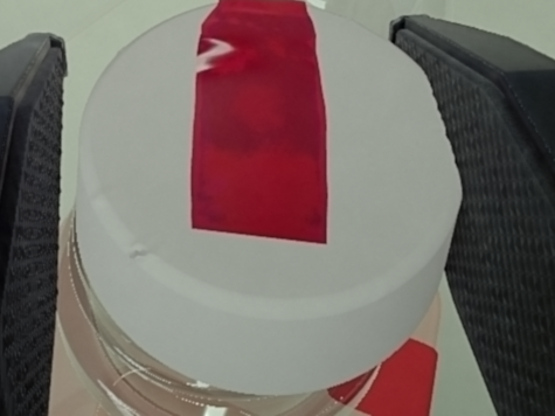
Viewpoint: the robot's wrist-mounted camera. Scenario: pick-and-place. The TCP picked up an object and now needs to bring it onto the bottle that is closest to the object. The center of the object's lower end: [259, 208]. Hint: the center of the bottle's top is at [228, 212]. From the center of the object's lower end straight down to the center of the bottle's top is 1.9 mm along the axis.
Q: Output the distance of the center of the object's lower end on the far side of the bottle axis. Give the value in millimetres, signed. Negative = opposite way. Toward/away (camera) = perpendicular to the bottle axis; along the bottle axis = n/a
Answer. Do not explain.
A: 0

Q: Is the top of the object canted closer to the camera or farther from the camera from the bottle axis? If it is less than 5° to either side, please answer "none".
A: none

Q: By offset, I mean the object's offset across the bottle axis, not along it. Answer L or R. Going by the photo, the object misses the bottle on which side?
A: R

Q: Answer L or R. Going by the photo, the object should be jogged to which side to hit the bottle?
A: L
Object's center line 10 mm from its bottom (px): [265, 155]
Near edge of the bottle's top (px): [209, 369]
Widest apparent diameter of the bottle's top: 320 px
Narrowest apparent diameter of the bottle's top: 274 px
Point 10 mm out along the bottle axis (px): [233, 159]
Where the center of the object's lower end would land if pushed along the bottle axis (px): [258, 217]
